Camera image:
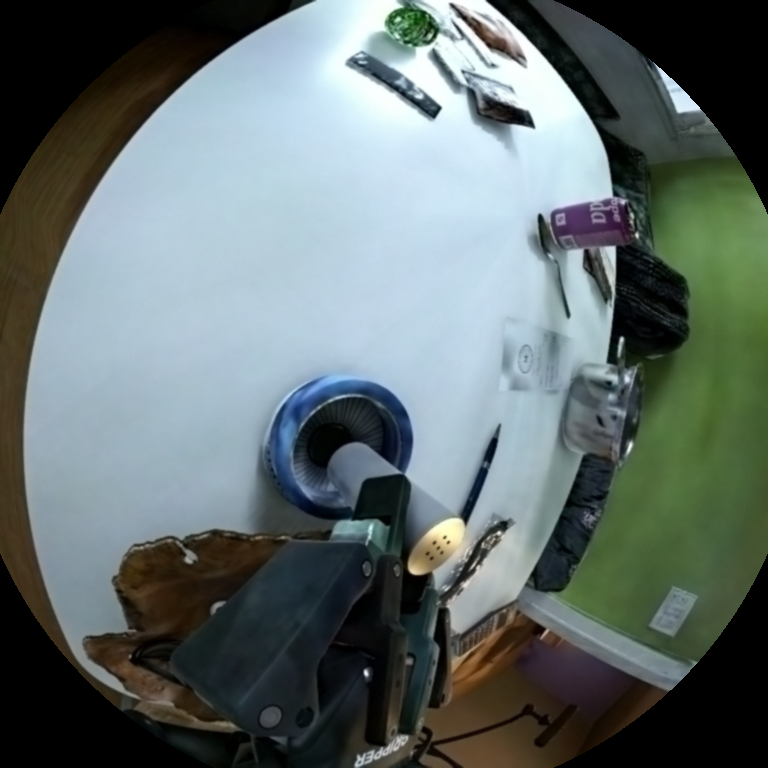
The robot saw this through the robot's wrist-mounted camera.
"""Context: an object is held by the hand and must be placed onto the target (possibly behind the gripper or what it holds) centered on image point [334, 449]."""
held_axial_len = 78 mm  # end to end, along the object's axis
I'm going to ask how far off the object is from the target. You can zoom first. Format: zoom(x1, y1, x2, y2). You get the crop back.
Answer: zoom(290, 410, 490, 610)
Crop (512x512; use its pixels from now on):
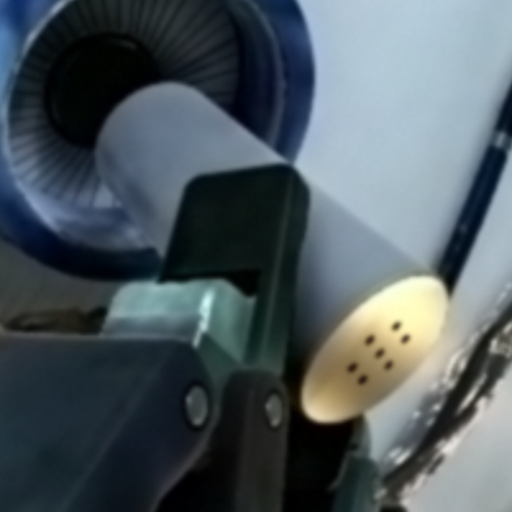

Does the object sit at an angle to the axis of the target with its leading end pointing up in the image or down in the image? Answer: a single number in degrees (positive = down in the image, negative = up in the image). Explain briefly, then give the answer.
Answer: Leading end at [157, 144]
50 mm back along its center line: [279, 262]
If it were straight, that would be at [272, 246]
The difference has a component of 19.6 px down in the image
At about 4.46 px/mm, that's 19.6 / 4.46 = 4.4 mm
Its back end leans asin(4.4 / 50) = 5° that way, so its leading end points up in the image
So: -5

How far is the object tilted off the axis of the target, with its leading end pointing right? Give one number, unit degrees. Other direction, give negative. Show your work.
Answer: Leading end at [157, 144]
50 mm back along its center line: [279, 262]
If it were straight, that would be at [272, 246]
The difference has a component of 8.0 px right
At about 4.93 px/mm, that's 8.0 / 4.93 = 1.6 mm
Its back end leans asin(1.6 / 50) = 2° that way, so its leading end points left
So: -2

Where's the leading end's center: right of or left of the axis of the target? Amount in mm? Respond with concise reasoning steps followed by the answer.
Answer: Leading end at [157, 144], target at [112, 100]
Gap along the axis ≈ 22.7 mm
Pushed straight on, it lands at [122, 110]
Its miss has a component of 9.1 px right
Scale that way ≈ 3.66 px/mm
Offset = 9.1 / 3.66 = 2.5 mm
So: 2.5 mm right

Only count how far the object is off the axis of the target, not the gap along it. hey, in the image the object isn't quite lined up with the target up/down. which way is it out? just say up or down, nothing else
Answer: down
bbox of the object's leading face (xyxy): [95, 83, 215, 201]
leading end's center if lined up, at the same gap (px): [147, 133]
